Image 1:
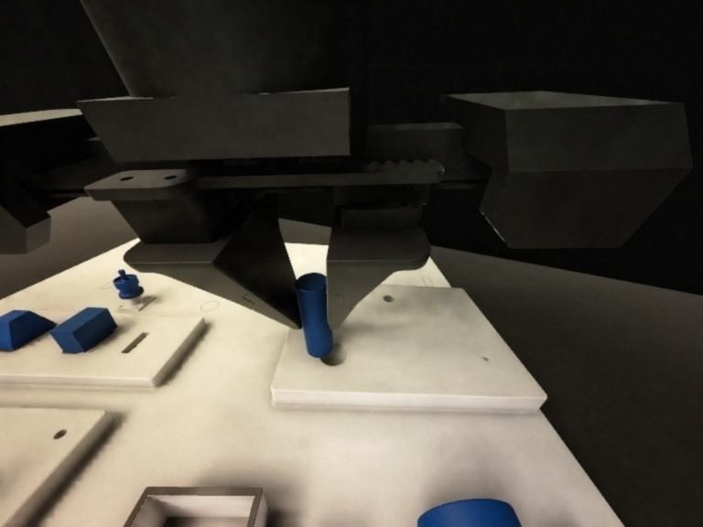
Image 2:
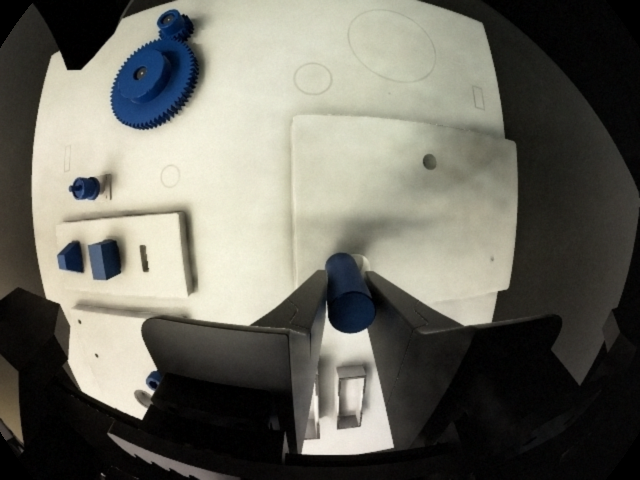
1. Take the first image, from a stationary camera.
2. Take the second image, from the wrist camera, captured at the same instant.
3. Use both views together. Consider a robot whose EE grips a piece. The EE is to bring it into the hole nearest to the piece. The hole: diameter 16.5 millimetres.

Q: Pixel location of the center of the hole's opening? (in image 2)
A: (354, 269)

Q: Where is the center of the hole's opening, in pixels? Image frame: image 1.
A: (333, 353)

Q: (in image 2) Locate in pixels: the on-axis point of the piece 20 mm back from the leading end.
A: (344, 282)

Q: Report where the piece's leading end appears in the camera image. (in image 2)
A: (340, 267)

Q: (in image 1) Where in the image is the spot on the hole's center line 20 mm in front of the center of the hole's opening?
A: (334, 329)

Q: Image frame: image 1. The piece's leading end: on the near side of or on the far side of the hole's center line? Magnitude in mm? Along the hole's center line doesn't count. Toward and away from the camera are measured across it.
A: 2.7 mm to the far side

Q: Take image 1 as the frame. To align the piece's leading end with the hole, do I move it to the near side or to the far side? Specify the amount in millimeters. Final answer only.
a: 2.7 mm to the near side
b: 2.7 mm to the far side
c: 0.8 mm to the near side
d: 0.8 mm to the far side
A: a

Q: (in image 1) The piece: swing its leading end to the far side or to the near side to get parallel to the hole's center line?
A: Near side

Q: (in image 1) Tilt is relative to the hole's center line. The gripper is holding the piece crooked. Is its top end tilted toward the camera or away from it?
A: toward

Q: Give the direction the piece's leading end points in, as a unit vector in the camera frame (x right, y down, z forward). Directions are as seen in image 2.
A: [0.00, -0.21, 0.98]

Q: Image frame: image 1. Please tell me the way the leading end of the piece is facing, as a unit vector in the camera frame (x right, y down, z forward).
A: [0.02, 0.85, 0.52]

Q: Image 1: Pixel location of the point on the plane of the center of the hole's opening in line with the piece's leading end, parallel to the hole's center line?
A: (320, 350)

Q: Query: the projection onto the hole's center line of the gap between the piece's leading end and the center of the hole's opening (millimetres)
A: 3.2

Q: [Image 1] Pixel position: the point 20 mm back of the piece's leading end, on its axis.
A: (317, 323)

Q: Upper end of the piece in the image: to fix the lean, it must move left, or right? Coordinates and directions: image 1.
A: right

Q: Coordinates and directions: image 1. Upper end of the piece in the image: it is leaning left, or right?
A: left

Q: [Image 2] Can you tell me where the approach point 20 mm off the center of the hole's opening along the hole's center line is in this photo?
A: (364, 281)

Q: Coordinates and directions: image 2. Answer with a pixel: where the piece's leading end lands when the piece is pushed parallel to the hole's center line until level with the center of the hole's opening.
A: (339, 266)

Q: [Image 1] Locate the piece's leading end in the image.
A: (320, 346)
